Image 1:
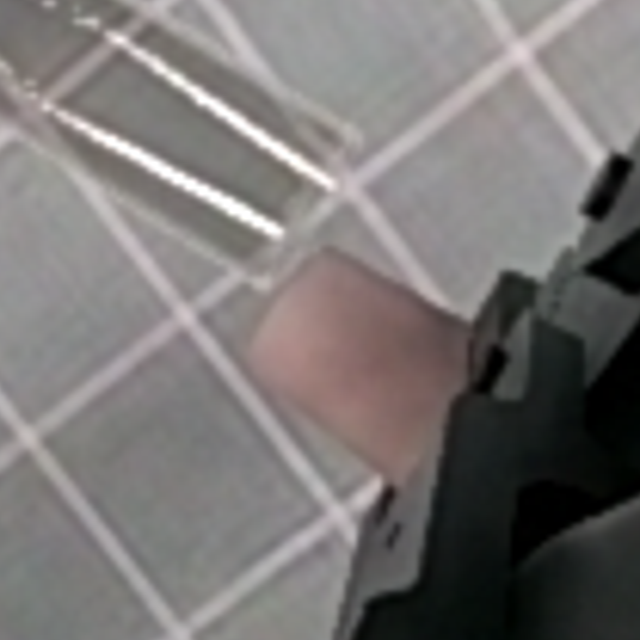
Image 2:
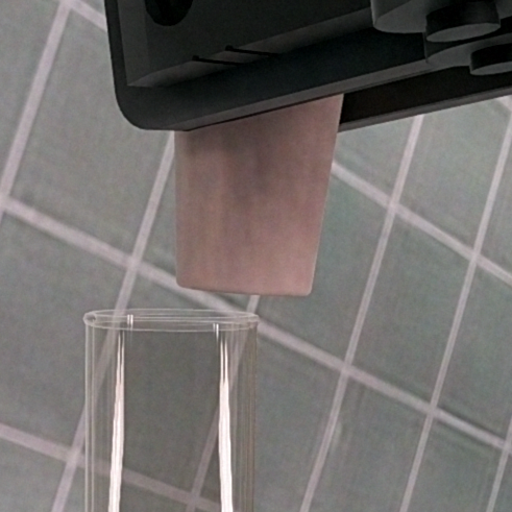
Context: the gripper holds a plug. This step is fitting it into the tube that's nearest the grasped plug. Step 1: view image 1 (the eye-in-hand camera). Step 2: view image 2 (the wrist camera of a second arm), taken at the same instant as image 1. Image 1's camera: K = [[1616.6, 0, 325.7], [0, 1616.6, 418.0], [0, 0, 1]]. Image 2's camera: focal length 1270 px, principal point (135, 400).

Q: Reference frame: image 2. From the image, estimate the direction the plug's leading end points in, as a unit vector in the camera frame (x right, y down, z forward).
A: [-0.06, 0.99, 0.14]
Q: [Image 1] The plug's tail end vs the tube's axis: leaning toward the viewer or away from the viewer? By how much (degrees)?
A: toward, 3°
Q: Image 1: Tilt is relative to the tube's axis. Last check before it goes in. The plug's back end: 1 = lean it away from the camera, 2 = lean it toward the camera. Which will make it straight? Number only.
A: 1
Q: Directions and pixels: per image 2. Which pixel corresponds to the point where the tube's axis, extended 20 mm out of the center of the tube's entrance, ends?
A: (173, 130)
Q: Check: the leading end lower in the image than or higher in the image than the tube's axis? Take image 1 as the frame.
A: lower
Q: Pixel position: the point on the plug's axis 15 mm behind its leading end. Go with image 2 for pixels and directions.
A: (252, 158)
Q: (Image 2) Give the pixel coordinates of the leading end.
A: (242, 291)
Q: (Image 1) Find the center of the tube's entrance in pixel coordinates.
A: (313, 212)
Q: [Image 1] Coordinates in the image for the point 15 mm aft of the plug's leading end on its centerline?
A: (404, 385)
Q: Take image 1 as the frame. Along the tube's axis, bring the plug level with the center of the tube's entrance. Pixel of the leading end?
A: (264, 291)
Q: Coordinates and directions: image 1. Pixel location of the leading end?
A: (284, 304)
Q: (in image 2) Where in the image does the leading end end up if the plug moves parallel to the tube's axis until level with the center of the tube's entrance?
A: (242, 312)
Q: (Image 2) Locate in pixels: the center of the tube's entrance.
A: (171, 313)
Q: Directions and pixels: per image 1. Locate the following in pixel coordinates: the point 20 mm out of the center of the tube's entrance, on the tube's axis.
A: (478, 314)
